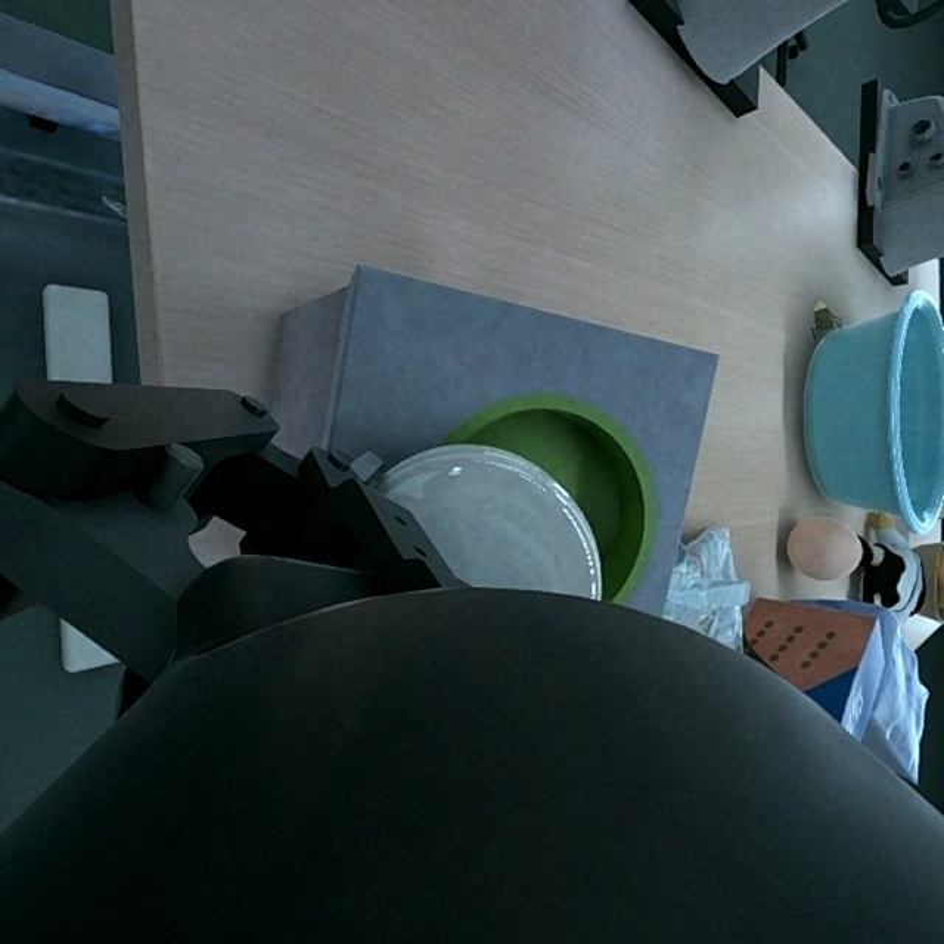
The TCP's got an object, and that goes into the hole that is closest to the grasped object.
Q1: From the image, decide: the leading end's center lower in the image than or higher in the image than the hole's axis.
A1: lower

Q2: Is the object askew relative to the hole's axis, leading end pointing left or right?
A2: right

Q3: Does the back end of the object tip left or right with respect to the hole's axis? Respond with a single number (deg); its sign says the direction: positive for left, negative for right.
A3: 15
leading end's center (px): [465, 566]
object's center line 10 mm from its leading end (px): [466, 577]
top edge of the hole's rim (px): [541, 408]
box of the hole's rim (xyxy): [423, 409, 644, 641]
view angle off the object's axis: 17°
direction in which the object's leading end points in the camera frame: [-0.02, -0.13, 0.99]
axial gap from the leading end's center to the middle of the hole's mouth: 11.2 mm
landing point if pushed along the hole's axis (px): [456, 556]
